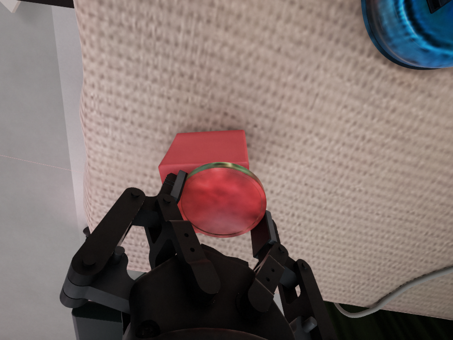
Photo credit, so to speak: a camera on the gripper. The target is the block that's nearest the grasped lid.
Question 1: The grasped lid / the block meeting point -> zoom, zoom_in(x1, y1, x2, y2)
zoom_in(120, 90, 370, 340)
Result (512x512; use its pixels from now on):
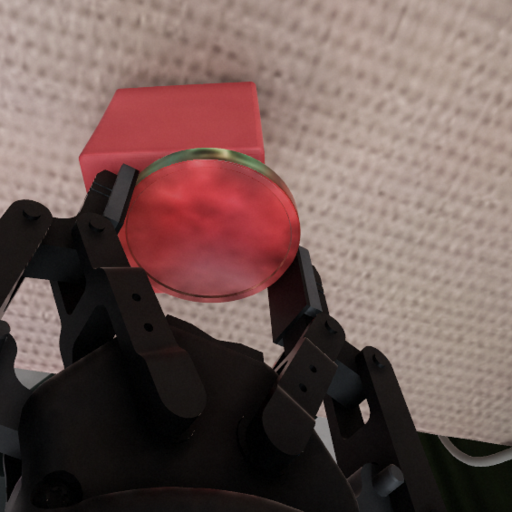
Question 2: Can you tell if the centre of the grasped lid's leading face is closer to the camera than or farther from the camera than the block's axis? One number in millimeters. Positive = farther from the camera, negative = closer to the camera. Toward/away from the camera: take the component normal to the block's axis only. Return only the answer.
-5
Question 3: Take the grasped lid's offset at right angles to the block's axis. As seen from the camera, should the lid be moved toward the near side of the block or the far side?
far
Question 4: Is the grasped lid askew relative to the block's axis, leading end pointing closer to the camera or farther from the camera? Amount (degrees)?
closer, 1°
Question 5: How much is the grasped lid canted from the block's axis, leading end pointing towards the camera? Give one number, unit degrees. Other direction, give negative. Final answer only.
1
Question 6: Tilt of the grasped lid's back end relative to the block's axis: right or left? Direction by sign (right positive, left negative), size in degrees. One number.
-1
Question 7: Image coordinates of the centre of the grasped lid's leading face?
x=209, y=224
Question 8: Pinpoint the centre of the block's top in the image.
x=180, y=229
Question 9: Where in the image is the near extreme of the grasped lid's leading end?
x=217, y=147
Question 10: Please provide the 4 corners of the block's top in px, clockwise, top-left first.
x=76, y=155, x=265, y=146, x=268, y=291, x=109, y=297
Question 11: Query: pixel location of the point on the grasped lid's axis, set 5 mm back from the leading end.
x=208, y=232
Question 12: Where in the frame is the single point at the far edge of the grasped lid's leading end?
x=202, y=288
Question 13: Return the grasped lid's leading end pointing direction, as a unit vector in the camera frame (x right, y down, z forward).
[0.03, -0.51, 0.86]
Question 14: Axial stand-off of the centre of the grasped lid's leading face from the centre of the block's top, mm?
2 mm
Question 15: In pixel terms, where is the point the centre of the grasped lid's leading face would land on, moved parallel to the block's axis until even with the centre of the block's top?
x=209, y=221
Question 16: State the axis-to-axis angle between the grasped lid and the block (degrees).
1°
